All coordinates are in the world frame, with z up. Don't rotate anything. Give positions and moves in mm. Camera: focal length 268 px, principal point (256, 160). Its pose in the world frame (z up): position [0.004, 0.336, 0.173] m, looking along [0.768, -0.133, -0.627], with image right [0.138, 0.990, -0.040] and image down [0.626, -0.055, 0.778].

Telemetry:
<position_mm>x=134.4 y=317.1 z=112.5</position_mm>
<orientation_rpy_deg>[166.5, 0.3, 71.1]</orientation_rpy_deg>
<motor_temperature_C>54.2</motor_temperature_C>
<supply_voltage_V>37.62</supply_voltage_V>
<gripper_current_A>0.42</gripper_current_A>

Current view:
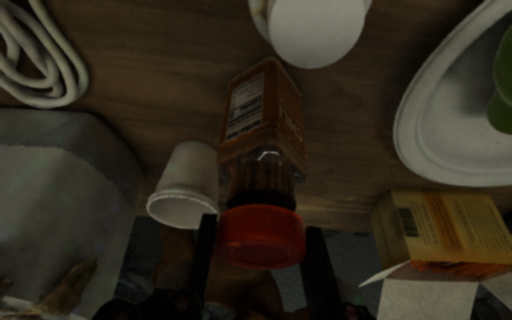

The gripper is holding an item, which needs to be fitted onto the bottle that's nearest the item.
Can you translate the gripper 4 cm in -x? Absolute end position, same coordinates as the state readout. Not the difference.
x=94.4 y=317.1 z=112.5
